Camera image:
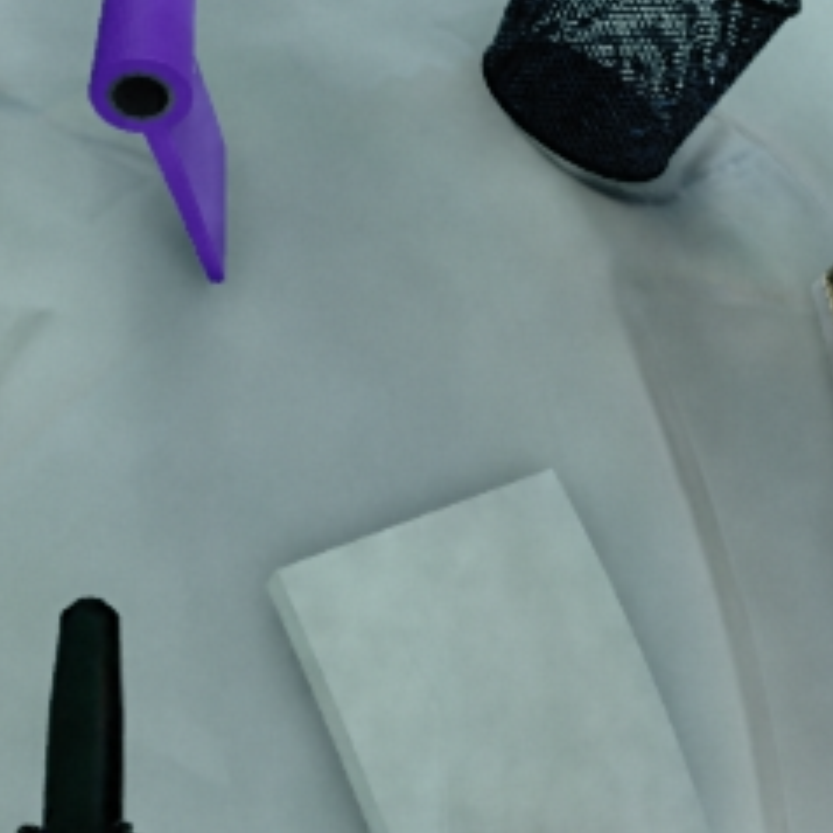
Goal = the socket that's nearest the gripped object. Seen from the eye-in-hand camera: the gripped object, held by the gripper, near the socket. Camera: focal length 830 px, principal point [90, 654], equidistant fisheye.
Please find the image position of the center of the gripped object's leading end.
[90, 602]
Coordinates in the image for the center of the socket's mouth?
[140, 97]
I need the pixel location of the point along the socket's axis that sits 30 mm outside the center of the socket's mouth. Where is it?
[131, 196]
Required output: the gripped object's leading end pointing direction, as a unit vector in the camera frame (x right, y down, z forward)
[0.02, -0.93, 0.37]
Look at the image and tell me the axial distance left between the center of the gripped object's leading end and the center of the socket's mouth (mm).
108 mm
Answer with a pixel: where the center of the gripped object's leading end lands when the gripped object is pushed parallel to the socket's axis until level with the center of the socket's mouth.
[139, 85]
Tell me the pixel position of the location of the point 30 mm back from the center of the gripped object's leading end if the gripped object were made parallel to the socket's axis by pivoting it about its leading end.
[70, 822]
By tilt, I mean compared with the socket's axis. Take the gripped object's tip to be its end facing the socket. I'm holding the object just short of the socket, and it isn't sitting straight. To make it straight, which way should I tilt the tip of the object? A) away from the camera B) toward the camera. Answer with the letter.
B
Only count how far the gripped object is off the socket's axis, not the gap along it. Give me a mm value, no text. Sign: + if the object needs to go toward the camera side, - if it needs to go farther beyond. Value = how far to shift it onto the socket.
-3
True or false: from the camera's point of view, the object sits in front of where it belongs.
True
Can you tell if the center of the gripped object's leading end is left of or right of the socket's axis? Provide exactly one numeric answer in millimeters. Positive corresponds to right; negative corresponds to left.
-1
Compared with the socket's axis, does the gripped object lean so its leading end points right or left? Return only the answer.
left
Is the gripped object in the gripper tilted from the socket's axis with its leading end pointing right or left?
left
